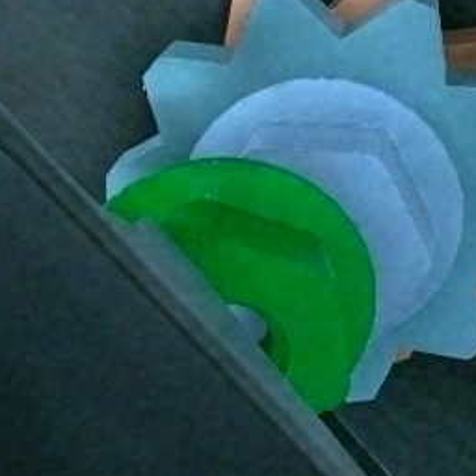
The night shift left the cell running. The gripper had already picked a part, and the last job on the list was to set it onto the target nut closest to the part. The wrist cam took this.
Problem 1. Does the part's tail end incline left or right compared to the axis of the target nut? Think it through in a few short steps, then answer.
Leading end at (217, 303)
10 mm back along its center line: (223, 347)
If it were straight, that would be at (199, 345)
The difference has a component of 23.1 px right
At about 9.88 px/mm, that's 23.1 / 9.88 = 2.3 mm
Its tail end leans asin(2.3 / 10) = 13° that way, so its leading end points left
So: Right
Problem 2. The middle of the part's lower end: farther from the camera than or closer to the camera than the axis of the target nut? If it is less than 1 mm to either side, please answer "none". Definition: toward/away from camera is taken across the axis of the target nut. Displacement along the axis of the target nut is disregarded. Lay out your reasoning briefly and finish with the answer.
Leading end at (217, 303), target nut at (305, 255)
Gap along the axis ≈ 6.1 mm
Pushed straight on, it lands at (226, 280)
Its miss has a component of 48.2 px farther from the camera
Scale that way ≈ 8.07 px/mm
Offset = 48.2 / 8.07 = 6.0 mm
So: Farther
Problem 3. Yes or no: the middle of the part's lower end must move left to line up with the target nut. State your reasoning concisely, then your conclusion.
Leading end at (217, 303), target nut at (305, 255)
Gap along the axis ≈ 6.1 mm
Pushed straight on, it lands at (226, 280)
Its miss has a component of 66.6 px left
Scale that way ≈ 8.91 px/mm
Offset = 66.6 / 8.91 = 7.5 mm
So: No
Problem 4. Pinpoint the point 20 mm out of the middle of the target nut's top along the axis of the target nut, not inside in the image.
(283, 337)
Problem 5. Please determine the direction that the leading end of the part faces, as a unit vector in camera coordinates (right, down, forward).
[0.01, -0.47, 0.88]
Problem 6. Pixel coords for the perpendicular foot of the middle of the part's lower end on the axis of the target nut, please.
(299, 278)
